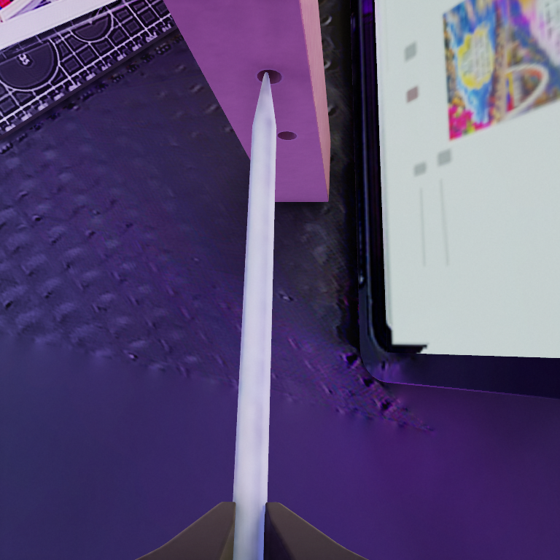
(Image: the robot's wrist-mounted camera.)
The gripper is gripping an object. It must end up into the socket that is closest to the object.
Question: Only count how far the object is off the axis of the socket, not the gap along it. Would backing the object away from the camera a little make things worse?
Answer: No
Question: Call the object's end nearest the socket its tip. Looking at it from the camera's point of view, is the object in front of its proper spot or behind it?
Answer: front
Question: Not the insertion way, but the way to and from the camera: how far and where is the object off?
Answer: 4.7 mm too close to the camera
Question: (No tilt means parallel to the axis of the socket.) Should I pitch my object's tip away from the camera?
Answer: No.
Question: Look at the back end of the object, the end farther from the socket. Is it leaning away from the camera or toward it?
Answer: Toward it
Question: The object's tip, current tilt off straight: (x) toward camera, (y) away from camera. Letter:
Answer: y
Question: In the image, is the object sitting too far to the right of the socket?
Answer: No
